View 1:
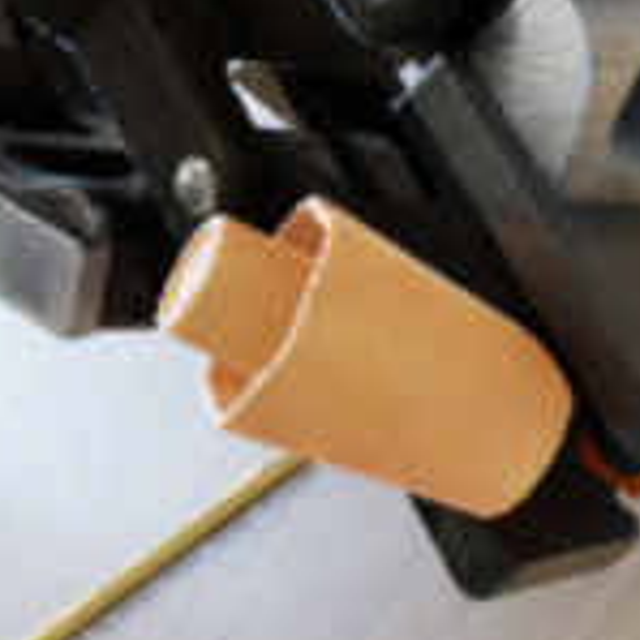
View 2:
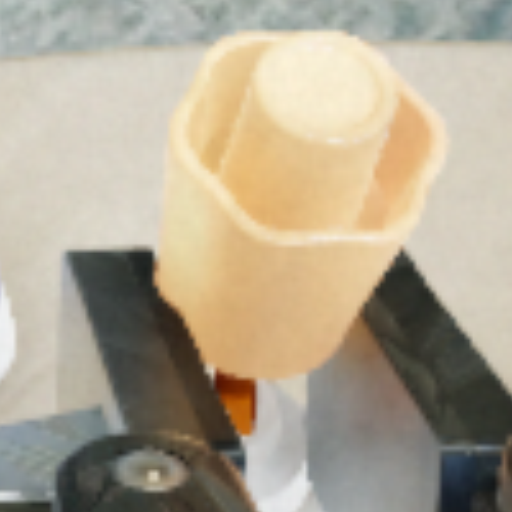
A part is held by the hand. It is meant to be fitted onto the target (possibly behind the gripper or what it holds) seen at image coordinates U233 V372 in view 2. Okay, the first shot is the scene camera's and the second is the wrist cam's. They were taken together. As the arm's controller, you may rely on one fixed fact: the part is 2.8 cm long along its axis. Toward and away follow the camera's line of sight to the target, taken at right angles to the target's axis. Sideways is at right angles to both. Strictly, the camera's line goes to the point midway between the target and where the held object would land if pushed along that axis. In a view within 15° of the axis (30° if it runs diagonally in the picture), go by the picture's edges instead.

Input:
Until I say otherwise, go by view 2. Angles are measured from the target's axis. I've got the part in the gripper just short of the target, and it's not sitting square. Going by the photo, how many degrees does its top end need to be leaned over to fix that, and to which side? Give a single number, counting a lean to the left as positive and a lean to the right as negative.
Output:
12°
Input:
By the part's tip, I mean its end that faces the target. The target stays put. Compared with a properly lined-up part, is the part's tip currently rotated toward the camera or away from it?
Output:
The tip is rotated 2° toward the camera.
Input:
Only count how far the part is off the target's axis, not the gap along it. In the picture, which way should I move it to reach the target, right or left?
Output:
left
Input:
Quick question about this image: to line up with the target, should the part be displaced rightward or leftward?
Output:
It should be displaced leftward.
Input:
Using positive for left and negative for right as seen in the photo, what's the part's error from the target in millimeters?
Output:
-2.0 mm
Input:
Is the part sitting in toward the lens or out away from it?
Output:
out
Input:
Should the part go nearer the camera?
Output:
Yes
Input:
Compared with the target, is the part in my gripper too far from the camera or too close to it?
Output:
It's too far from the camera.
